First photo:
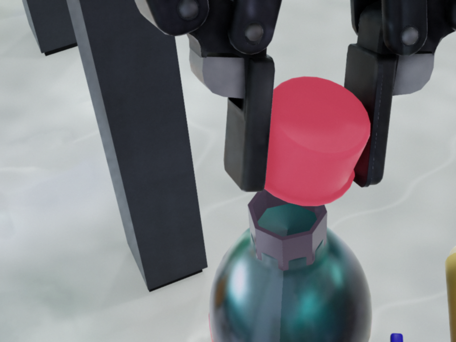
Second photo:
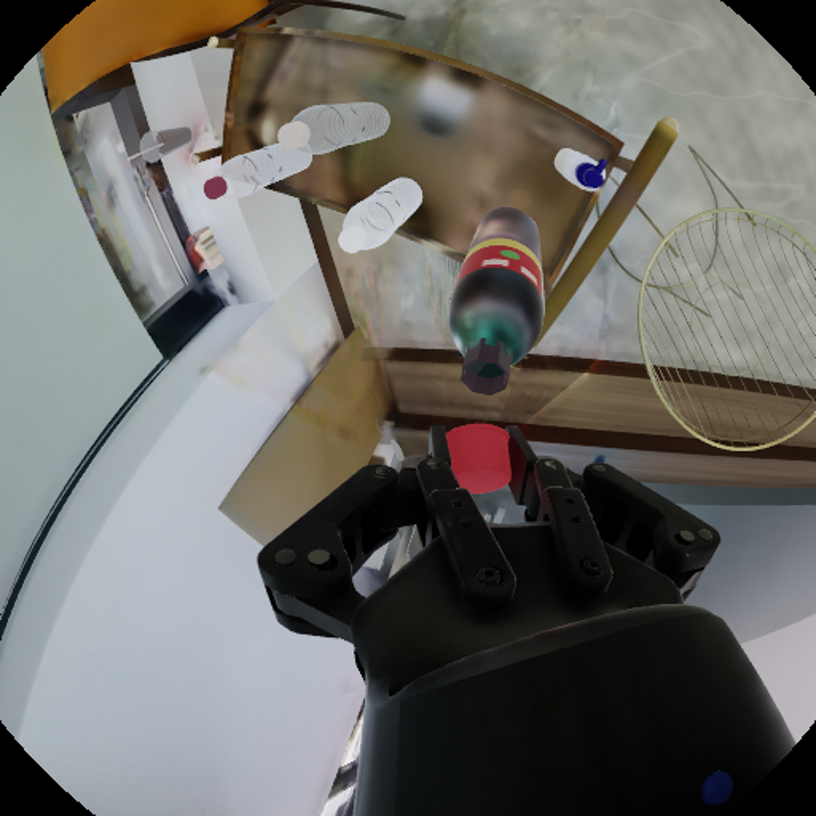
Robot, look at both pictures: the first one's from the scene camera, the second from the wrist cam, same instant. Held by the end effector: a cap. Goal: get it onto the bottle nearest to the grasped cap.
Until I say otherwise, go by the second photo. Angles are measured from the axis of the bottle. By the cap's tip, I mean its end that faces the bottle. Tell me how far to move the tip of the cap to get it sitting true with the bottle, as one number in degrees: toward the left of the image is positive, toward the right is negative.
-14°
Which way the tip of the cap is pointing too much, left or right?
It points too much to the left.
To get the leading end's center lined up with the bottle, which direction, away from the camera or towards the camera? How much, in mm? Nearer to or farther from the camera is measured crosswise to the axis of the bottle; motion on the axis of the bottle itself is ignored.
towards, 10 mm
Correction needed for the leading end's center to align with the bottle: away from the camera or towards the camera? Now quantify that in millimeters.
towards, 10 mm
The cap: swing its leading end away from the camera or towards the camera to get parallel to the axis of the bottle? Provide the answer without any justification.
away
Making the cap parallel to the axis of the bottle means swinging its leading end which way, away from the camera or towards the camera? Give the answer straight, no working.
away
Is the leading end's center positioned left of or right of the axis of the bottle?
right
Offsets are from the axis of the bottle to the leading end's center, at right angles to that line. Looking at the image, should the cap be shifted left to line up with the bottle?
Yes
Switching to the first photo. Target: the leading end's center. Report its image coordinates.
(299, 160)
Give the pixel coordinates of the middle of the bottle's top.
(286, 208)
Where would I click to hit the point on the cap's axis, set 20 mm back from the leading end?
(318, 116)
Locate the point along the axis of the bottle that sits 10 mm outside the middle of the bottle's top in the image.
(286, 188)
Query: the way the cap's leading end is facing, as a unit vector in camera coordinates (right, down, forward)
[-0.20, 0.60, 0.78]
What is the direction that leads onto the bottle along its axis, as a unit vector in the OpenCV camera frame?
[0.06, 0.65, 0.75]
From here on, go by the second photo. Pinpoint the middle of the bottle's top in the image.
(484, 377)
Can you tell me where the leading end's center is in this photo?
(475, 441)
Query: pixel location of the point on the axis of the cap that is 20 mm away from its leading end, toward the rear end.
(478, 480)
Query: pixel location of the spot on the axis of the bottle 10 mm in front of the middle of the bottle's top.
(481, 391)
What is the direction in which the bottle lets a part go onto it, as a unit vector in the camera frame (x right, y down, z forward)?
[0.27, -0.72, 0.64]
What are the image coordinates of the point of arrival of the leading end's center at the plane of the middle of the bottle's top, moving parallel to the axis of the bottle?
(484, 391)
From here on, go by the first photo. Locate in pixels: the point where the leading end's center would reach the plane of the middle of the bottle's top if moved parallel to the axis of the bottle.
(299, 230)
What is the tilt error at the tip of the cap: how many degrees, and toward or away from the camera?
3° away from the camera
